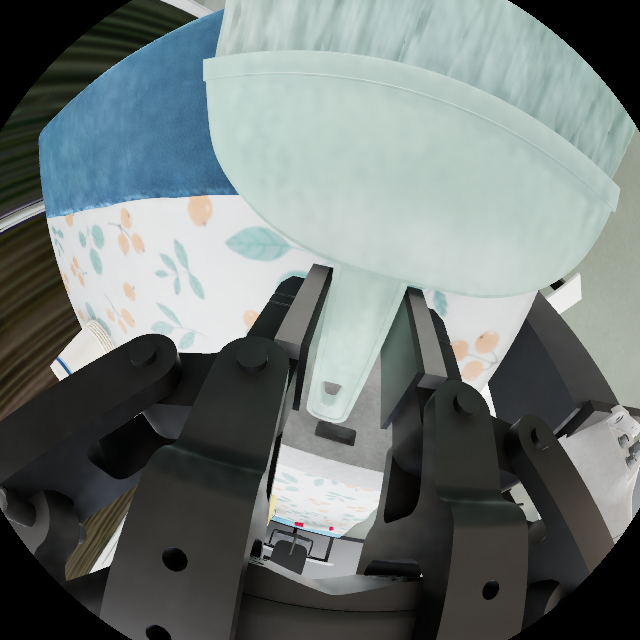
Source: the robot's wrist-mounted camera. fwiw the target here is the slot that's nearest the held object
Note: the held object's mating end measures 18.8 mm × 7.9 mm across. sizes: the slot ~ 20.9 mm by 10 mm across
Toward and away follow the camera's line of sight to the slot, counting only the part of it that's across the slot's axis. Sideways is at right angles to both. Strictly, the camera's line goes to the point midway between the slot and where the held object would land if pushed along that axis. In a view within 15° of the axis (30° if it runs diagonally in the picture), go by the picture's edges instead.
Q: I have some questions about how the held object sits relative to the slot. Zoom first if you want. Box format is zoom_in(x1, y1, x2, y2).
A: zoom_in(200, 280, 430, 510)
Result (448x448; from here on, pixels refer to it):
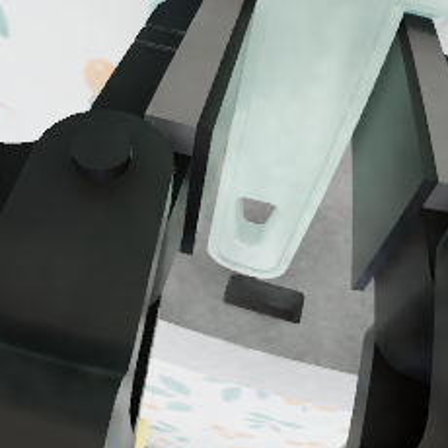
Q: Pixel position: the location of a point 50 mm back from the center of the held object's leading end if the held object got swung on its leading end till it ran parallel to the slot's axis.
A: (299, 100)
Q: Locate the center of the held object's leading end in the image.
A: (245, 260)
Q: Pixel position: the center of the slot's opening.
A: (265, 298)
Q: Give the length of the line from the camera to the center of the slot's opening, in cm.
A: 13.5 cm
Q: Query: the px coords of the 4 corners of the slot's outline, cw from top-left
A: (231, 271), (306, 293), (299, 324), (221, 301)
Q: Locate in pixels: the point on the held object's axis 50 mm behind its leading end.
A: (302, 112)
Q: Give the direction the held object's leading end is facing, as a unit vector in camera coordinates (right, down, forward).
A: [-0.17, 0.76, 0.63]
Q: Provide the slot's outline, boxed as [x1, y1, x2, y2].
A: [221, 271, 306, 324]
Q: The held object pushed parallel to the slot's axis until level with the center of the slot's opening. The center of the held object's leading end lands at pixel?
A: (234, 290)
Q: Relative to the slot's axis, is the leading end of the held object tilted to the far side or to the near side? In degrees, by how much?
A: Far side, 2.9°
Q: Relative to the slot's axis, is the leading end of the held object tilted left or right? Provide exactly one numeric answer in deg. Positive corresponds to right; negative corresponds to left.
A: -1.5
